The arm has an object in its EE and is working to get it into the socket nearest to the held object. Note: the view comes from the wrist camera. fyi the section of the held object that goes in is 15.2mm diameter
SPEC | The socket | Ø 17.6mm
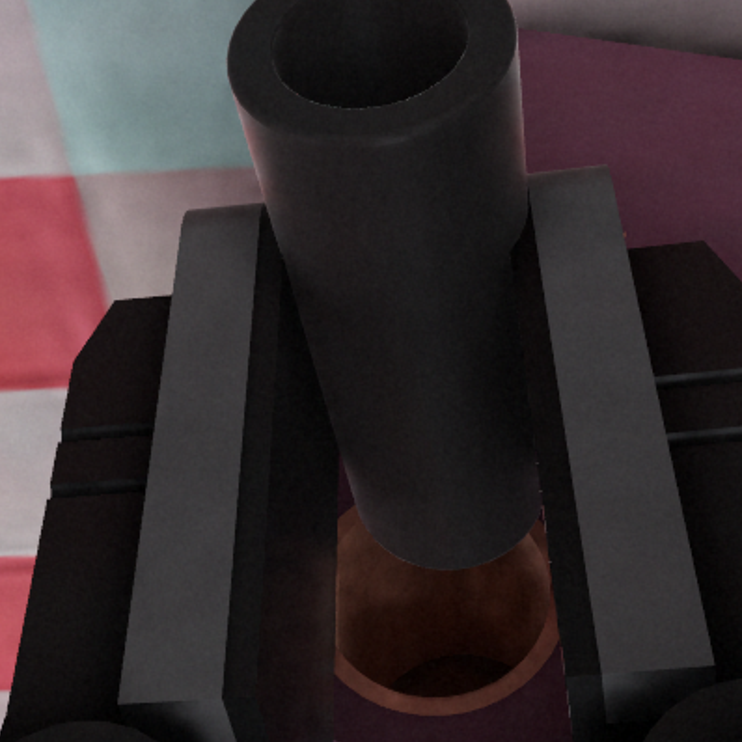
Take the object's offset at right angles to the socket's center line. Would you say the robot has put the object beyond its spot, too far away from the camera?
Yes
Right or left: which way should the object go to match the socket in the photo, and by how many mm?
Left, 2 mm
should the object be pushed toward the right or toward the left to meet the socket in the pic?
toward the left
